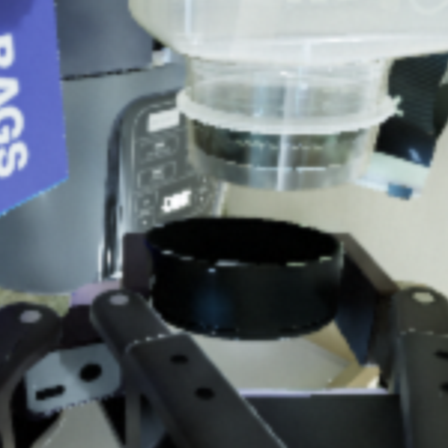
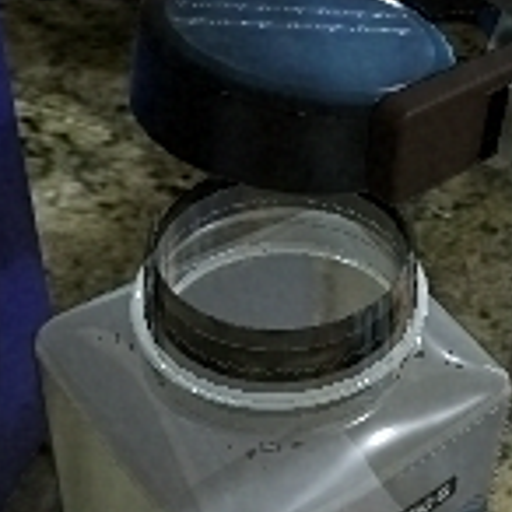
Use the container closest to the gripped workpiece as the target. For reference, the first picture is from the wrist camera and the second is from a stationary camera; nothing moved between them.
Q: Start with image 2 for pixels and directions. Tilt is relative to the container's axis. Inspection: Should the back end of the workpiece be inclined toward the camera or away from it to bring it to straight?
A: The back end should be inclined 9.7° toward the camera.

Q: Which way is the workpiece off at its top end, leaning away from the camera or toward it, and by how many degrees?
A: Away from the camera, 9.7°

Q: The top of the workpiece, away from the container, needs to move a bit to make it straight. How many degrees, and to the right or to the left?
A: 7.8° to the left

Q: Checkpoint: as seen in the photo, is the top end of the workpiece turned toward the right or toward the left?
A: right

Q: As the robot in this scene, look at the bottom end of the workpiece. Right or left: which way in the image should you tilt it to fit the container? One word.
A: right

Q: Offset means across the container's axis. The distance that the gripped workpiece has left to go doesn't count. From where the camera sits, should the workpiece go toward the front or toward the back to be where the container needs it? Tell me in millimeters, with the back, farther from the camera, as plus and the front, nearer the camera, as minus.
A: -13.9 mm

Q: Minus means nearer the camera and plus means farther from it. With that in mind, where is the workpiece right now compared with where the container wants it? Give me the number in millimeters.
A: +13.9 mm
